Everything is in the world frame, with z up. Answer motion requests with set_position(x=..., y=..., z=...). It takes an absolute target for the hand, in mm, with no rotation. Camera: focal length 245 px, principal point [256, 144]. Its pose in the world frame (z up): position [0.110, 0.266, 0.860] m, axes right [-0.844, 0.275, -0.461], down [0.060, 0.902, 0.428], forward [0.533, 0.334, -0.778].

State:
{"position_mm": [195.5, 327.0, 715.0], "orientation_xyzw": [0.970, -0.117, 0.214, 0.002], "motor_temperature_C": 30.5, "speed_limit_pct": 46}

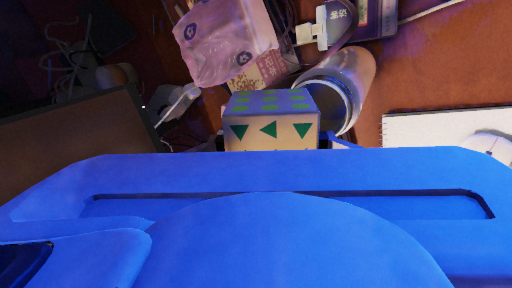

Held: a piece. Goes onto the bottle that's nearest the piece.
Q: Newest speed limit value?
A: 46%

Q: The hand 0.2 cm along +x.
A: set_position(x=197.5, y=327.0, z=715.0)

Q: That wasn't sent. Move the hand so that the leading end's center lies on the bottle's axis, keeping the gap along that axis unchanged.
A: set_position(x=164.2, y=329.7, z=715.0)
